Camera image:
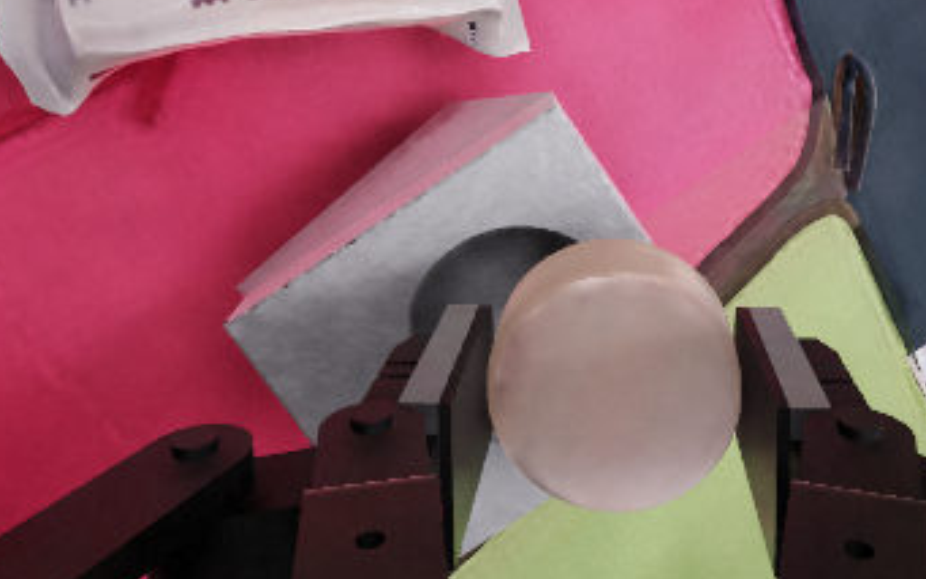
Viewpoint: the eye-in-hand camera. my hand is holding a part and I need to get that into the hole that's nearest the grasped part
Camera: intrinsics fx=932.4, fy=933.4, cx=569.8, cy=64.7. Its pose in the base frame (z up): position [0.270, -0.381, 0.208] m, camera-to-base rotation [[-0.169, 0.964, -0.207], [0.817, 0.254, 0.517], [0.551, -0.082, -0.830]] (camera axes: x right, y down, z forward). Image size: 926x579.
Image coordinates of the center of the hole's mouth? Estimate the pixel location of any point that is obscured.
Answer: (519, 336)

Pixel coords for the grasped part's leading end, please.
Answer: (614, 352)

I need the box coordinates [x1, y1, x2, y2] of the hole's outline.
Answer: [405, 226, 631, 444]

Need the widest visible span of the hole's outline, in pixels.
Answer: 227

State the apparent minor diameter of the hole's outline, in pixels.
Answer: 216

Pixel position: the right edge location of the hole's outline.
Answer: (630, 317)

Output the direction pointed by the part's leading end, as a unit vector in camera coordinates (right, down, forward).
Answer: [0.06, -0.11, 0.99]

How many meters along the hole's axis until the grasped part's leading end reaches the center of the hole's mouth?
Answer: 0.0143 m

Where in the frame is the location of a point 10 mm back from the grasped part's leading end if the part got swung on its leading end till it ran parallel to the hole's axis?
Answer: (621, 378)

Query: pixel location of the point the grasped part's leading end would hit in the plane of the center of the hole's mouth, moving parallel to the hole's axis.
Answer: (605, 321)

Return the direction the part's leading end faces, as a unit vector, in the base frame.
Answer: [-0.32, 0.53, -0.78]

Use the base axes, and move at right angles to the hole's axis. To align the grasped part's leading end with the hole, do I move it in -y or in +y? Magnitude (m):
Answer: 0.0128 m -y

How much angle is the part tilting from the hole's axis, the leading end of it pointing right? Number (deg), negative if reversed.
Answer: 7

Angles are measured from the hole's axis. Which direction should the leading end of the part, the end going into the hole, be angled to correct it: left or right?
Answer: left

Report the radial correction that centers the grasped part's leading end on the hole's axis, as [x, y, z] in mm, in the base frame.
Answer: [5.4, -12.8, -8.3]

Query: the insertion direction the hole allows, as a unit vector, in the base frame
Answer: [-0.30, 0.43, -0.85]

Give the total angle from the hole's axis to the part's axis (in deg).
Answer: 7
